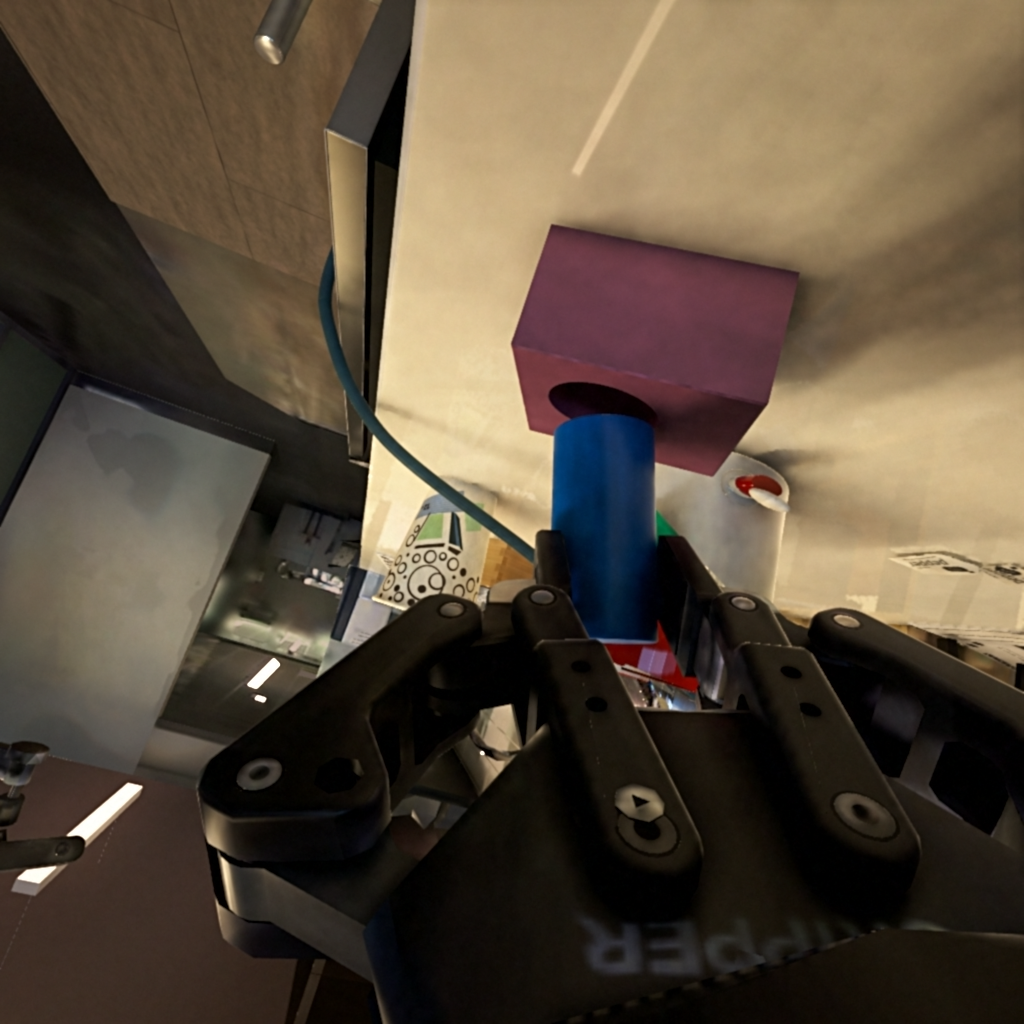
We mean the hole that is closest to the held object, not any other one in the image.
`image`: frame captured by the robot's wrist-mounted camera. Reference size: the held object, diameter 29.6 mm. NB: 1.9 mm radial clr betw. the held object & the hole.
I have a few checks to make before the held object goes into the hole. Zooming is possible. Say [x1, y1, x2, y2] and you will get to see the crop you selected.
[440, 290, 800, 650]
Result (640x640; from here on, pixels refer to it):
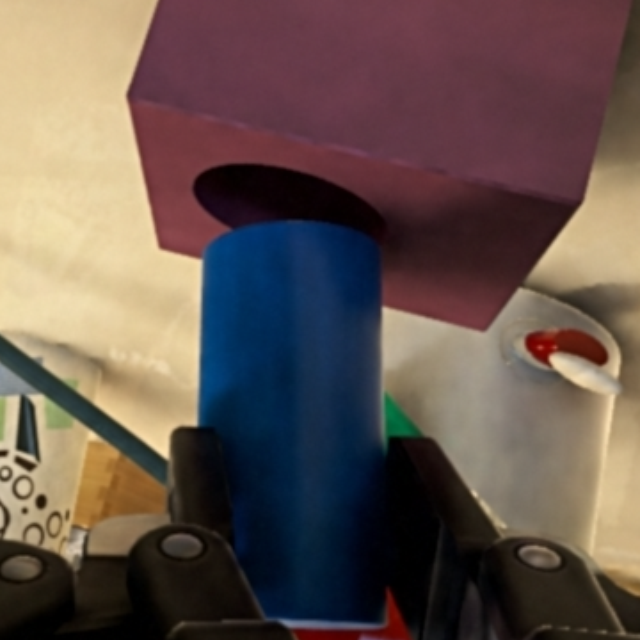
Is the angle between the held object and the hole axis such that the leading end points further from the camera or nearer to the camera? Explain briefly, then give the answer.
If it were straight, the held object would be seen about 69° from end-on
It's seen about 68° from end-on
Its back end leans 69 - 68 = 1° nearer to the camera, so its leading end points further from the camera
=> Further
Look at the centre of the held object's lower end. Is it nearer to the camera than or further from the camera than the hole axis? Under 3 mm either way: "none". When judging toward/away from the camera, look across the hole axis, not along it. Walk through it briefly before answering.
Leading end at [290, 254], hole at [288, 213]
Gap along the axis ≈ 6.2 mm
Pushed straight in, it lands at [300, 221]
Its miss has a component of 4.6 px further from the camera
Scale that way ≈ 2.33 px/mm
Offset = 4.6 / 2.33 = 2.0 mm
=> none
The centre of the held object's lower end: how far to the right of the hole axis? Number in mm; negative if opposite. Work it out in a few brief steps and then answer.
Leading end at [290, 254], hole at [288, 213]
Gap along the axis ≈ 6.2 mm
Pushed straight in, it lands at [300, 221]
Its miss has a component of 13.9 px to the right
Scale that way ≈ 5.99 px/mm
Offset = 13.9 / 5.99 = 2.3 mm
=> 2.3
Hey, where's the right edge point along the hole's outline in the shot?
[386, 239]
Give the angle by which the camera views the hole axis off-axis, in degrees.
67
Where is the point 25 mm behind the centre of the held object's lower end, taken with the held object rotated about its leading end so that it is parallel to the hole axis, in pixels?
[249, 393]
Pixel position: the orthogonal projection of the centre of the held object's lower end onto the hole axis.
[278, 246]
